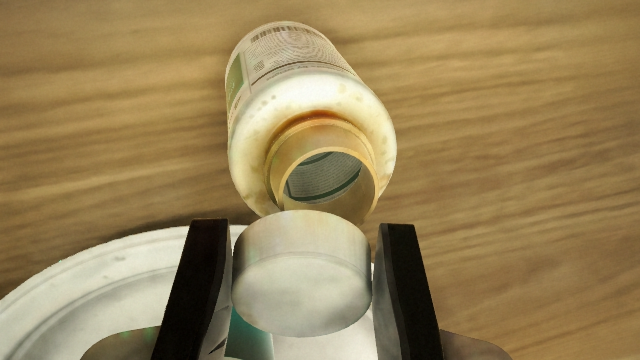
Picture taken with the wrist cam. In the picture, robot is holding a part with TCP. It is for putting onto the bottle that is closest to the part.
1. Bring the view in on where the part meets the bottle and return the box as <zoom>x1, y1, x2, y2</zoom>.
<zoom>160, 60, 460, 360</zoom>
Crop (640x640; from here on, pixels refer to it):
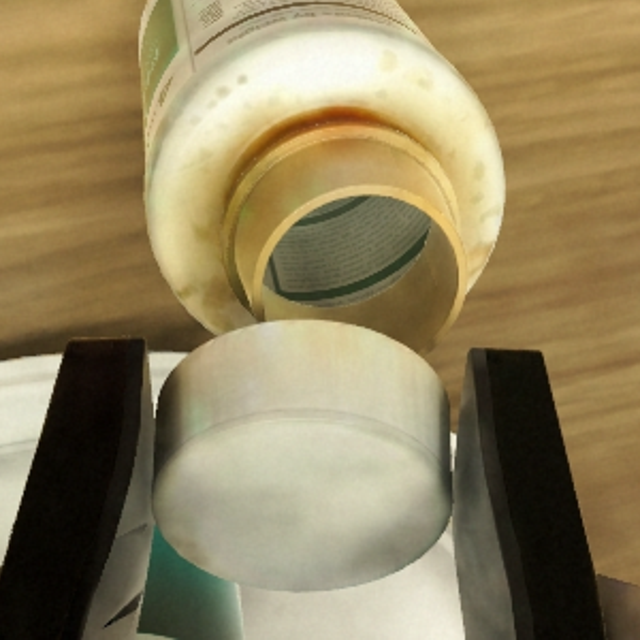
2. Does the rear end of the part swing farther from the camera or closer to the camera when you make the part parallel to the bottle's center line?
closer
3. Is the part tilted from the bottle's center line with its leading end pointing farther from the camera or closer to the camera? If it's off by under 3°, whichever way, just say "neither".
closer
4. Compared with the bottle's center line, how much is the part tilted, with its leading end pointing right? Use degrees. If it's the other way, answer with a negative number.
12
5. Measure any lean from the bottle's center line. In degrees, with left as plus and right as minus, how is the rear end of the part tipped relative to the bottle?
+12°
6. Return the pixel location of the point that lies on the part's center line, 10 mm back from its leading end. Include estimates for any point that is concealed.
(303, 502)
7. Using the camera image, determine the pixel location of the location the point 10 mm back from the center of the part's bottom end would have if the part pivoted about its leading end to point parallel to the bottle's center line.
(318, 476)
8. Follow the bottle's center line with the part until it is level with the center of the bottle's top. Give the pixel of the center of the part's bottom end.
(290, 363)
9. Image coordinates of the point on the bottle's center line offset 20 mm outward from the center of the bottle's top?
(401, 390)
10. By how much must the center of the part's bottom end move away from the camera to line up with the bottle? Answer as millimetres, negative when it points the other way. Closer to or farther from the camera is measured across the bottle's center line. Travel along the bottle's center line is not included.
-6.0
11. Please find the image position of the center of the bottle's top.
(361, 287)
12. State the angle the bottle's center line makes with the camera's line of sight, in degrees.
28°
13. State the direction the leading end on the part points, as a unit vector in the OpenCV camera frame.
[-0.02, -0.68, 0.74]
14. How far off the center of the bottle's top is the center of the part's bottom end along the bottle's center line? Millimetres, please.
10.1 mm
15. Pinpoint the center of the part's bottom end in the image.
(303, 415)
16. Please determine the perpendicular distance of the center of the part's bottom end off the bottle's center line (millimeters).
10.9 mm
